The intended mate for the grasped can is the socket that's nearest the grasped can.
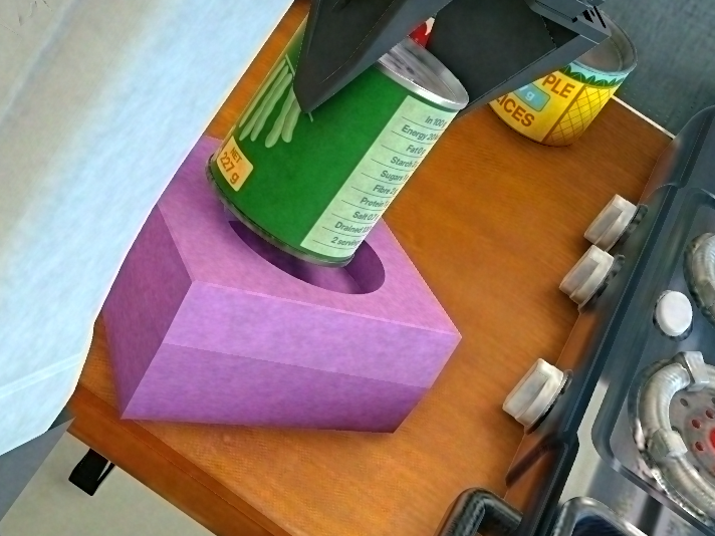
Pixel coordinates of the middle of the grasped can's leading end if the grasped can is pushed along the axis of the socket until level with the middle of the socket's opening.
[272, 222]

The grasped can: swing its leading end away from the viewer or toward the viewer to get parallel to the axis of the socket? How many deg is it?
away, 3 degrees

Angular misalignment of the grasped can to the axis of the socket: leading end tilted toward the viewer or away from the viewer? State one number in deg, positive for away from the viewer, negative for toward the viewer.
-3

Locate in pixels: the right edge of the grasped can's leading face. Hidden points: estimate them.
[350, 260]

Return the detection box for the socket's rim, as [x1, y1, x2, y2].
[224, 188, 384, 294]

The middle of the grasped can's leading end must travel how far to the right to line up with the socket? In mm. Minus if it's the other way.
14.5

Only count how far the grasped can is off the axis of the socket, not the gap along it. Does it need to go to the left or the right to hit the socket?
right

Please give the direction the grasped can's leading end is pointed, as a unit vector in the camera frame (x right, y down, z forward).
[-0.56, 0.75, 0.36]

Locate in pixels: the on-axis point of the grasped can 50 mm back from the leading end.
[350, 110]

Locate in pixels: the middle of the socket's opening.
[305, 239]

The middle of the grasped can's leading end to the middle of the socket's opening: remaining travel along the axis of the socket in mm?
5.8 mm

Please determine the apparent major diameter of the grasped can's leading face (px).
174 px

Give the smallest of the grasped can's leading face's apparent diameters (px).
61 px

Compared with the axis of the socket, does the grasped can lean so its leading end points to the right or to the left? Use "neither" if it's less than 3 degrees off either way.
left

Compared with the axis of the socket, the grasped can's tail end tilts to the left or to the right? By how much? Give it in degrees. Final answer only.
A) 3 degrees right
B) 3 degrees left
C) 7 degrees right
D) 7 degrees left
C

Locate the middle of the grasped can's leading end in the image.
[279, 210]
